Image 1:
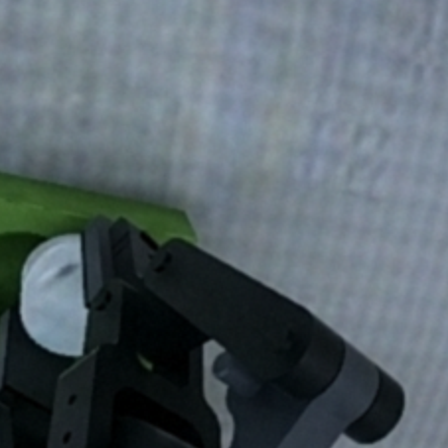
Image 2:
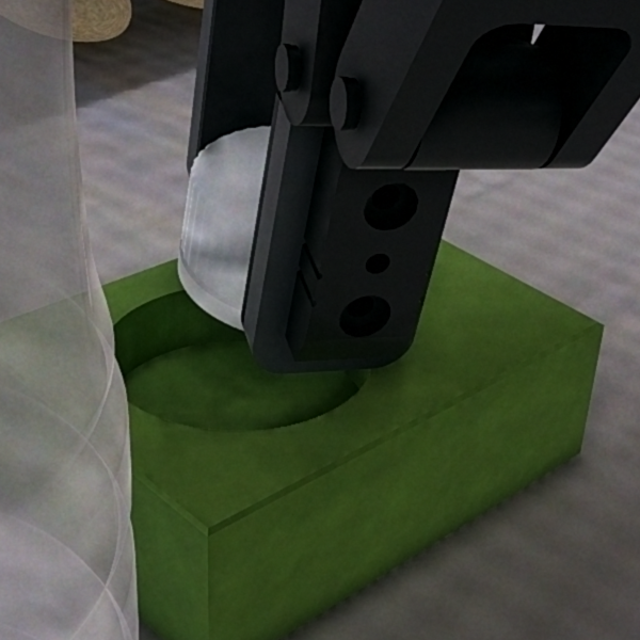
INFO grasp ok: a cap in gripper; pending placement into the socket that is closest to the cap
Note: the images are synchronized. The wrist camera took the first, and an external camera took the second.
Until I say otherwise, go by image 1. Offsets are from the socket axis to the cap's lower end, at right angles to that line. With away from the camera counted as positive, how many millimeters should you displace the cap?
4.3 mm
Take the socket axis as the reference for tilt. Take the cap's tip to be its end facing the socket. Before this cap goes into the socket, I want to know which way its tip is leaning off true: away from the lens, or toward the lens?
Toward the lens
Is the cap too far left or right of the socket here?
right
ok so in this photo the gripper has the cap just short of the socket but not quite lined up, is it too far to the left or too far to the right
too far to the right
